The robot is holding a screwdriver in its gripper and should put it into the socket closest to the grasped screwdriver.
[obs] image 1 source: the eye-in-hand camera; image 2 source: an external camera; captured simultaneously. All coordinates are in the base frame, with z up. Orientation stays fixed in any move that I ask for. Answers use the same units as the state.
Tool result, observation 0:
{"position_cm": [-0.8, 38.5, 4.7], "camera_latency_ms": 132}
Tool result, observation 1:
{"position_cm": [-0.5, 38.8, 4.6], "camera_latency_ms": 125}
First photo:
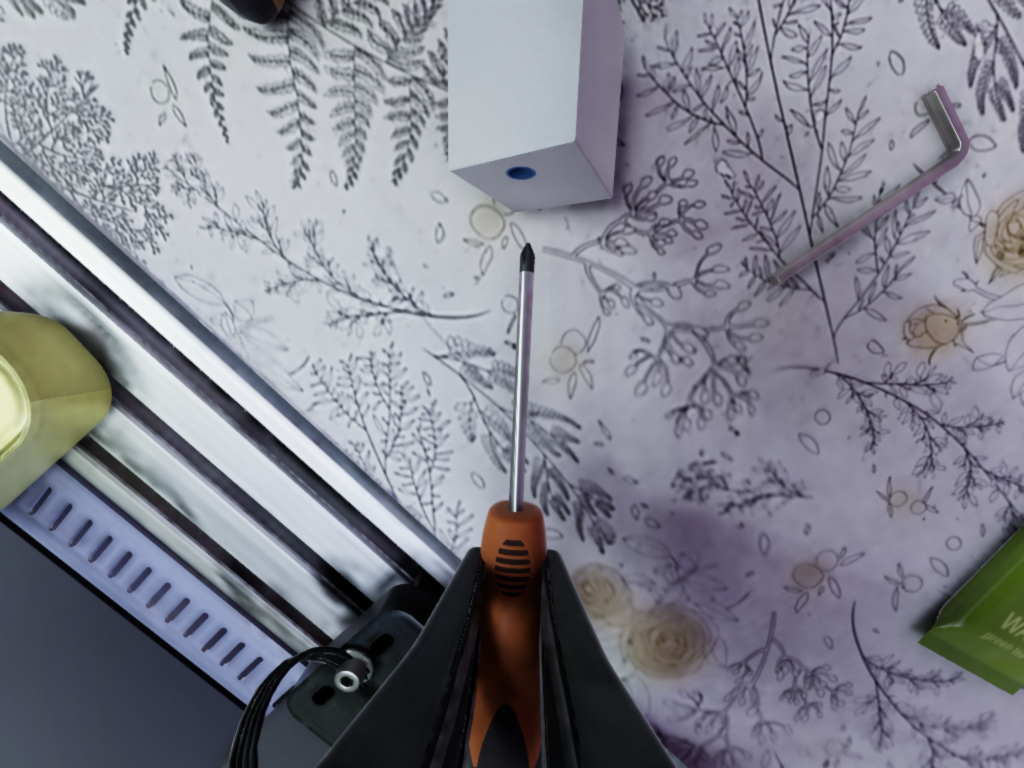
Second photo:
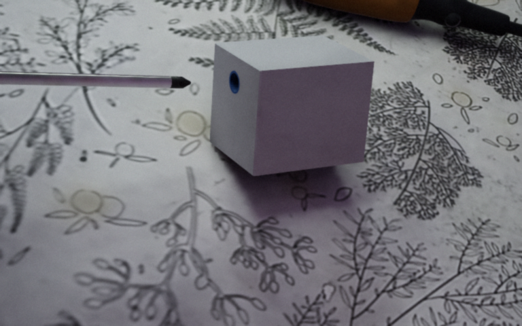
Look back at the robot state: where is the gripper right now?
[-0.5, 38.8, 4.6]

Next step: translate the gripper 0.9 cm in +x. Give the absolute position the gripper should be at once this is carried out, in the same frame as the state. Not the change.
[0.4, 38.8, 4.6]

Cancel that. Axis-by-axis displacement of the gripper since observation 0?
[0.3, 0.3, -0.1]
